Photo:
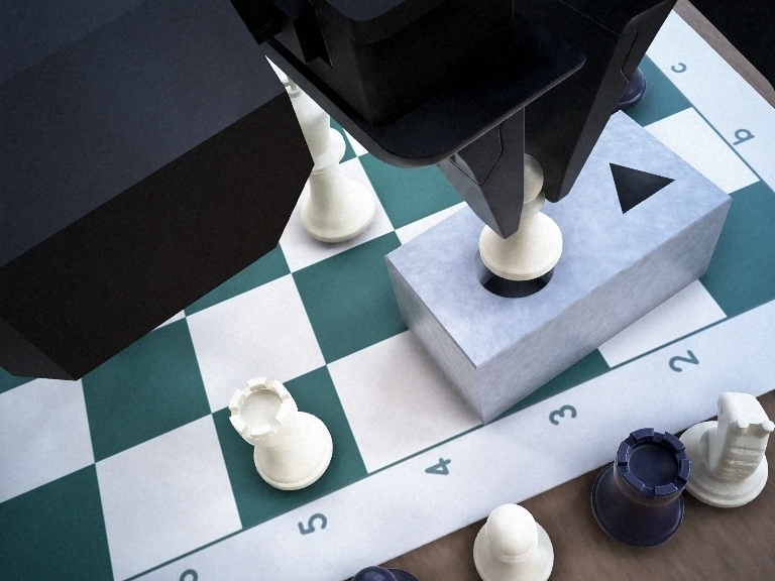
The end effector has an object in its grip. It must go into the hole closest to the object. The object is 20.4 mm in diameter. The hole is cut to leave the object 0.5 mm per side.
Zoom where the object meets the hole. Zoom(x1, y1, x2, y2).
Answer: zoom(420, 170, 600, 350)
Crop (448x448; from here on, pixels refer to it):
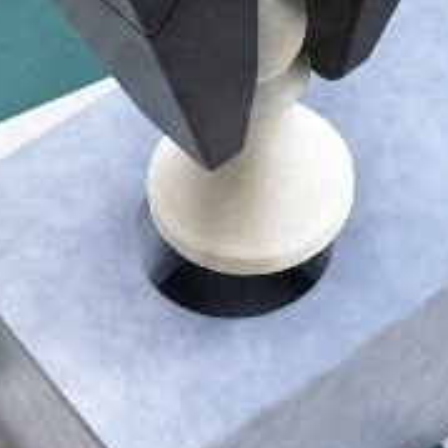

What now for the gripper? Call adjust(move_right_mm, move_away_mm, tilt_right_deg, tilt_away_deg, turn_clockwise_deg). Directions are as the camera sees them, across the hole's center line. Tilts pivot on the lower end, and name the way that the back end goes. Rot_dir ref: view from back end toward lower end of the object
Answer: adjust(-1.8, 1.8, 1, -1, 0)

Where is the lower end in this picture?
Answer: (250,195)

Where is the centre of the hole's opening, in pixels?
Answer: (233,232)

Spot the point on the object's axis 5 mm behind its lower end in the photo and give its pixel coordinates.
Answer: (248,166)

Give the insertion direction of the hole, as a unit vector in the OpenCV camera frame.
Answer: [0.16, 0.52, 0.84]

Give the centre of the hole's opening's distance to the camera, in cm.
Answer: 20.0 cm

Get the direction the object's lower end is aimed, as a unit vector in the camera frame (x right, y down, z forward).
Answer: [0.18, 0.54, 0.82]

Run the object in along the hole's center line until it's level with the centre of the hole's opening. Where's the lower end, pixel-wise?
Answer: (251,246)
